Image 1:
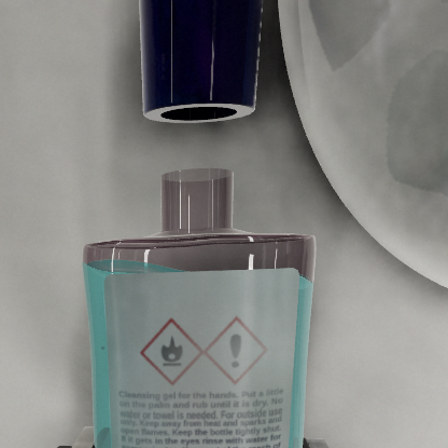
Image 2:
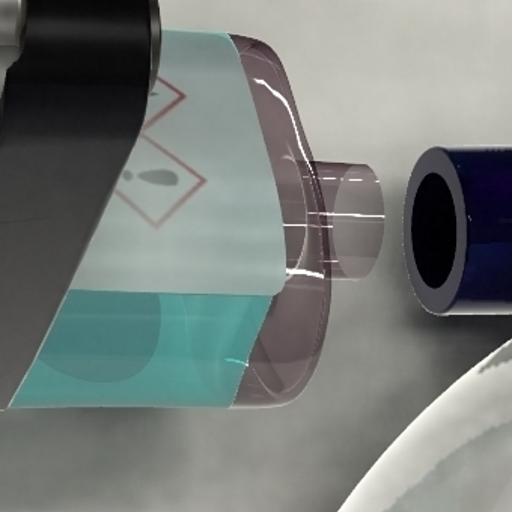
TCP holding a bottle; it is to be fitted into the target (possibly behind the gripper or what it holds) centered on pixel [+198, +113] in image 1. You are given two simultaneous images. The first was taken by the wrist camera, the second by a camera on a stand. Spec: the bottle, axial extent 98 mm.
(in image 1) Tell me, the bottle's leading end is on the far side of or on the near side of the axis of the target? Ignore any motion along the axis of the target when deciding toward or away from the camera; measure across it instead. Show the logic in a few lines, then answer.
Image 1: leading end at (196, 175), target at (198, 113)
Image 2: leading end at (357, 221), target at (434, 230)
Let g be the gap along the axis, d the offset away from image 1's camera, and s the offset to the right in image 1
s ≈ -0.3 mm
In image 1 it looks 10.8 mm out along the axis: 0.99 g + 0.16 d = 10.8
In image 2 it looks -1.3 mm across the axis (down is positive): 0.61 d + 0.79 s = -1.3
Solving: g = 11.2 mm, d = -1.7 mm
Final answer: Near side
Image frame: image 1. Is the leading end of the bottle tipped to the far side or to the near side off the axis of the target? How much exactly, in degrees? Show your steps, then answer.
Leading end at (196, 175)
50 mm back along its center line: (197, 408)
If it were straight, that would be at (195, 401)
The difference has a component of 7.3 px to the near side
At about 1.54 px/mm, that's 7.3 / 1.54 = 4.7 mm
Its back end leans asin(4.7 / 50) = 5° that way, so its leading end points to the far side
Final answer: Far side, 5°
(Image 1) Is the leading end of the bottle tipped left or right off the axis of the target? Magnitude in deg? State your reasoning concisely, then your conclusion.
Leading end at (196, 175)
50 mm back along its center line: (197, 408)
If it were straight, that would be at (195, 401)
The difference has a component of 1.1 px right
At about 4.15 px/mm, that's 1.1 / 4.15 = 0.3 mm
Its back end leans asin(0.3 / 50) = 0° that way
Final answer: 0°
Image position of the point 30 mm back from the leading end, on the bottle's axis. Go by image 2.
(132, 212)
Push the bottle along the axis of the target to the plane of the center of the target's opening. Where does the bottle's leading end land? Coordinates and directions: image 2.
(437, 220)
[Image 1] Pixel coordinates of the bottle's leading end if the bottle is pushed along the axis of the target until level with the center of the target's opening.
(196, 111)
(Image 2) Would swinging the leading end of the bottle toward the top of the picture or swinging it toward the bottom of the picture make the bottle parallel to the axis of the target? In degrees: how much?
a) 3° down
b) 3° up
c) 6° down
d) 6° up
b
